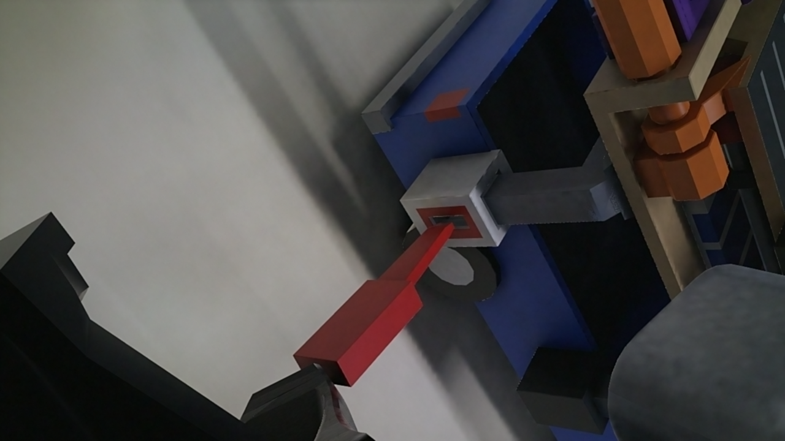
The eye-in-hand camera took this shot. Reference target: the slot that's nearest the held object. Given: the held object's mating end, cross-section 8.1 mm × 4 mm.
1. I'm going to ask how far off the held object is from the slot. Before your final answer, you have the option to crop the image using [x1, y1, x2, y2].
[370, 190, 480, 300]
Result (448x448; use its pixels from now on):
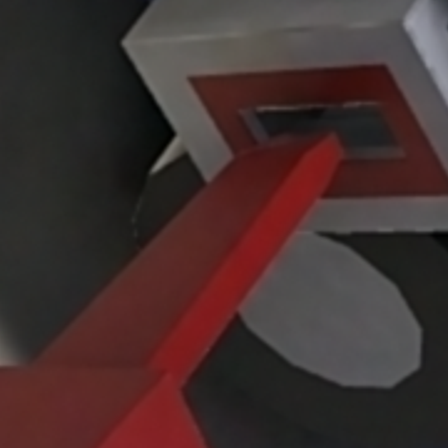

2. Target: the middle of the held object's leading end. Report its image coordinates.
[311, 141]

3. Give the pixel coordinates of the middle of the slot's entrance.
[321, 134]

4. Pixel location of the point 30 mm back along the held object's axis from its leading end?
[106, 357]

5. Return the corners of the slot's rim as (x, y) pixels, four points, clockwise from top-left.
[244, 114], [373, 107], [400, 155], [271, 160]

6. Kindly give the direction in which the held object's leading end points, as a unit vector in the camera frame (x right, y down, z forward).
[0.56, -0.54, 0.63]

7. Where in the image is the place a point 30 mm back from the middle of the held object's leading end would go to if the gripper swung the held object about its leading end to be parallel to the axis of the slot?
[127, 398]

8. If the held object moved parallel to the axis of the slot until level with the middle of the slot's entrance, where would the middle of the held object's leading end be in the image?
[318, 131]

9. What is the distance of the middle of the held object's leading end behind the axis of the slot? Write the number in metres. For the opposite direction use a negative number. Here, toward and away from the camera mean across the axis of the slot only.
-0.0002

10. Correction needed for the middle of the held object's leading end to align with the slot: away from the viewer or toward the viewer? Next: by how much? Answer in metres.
away, 0.0002 m

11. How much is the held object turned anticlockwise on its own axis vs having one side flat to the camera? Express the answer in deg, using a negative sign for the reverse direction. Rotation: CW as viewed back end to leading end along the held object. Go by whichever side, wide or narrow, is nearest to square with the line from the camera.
-33

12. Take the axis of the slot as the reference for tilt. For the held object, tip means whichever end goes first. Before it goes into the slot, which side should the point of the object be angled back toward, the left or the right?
It should be angled back toward the left.

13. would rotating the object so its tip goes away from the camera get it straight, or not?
no

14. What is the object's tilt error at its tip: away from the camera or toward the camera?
The tip is off by 5° away from the camera.
